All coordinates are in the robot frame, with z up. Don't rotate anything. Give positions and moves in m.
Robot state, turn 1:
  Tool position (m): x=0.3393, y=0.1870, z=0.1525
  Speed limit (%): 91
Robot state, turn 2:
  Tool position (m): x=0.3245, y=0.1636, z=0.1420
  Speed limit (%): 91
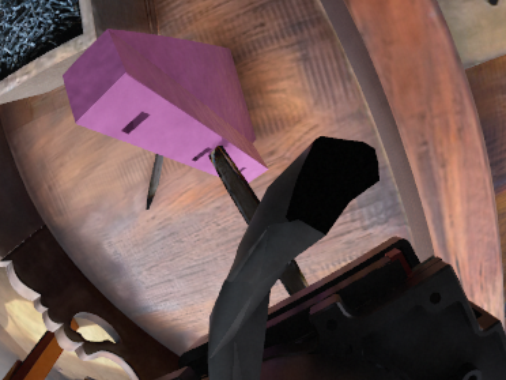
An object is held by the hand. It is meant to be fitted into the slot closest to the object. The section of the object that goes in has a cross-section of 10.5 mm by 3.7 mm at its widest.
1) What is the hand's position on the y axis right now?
0.1636 m
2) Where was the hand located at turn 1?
x=0.3393, y=0.1870, z=0.1525
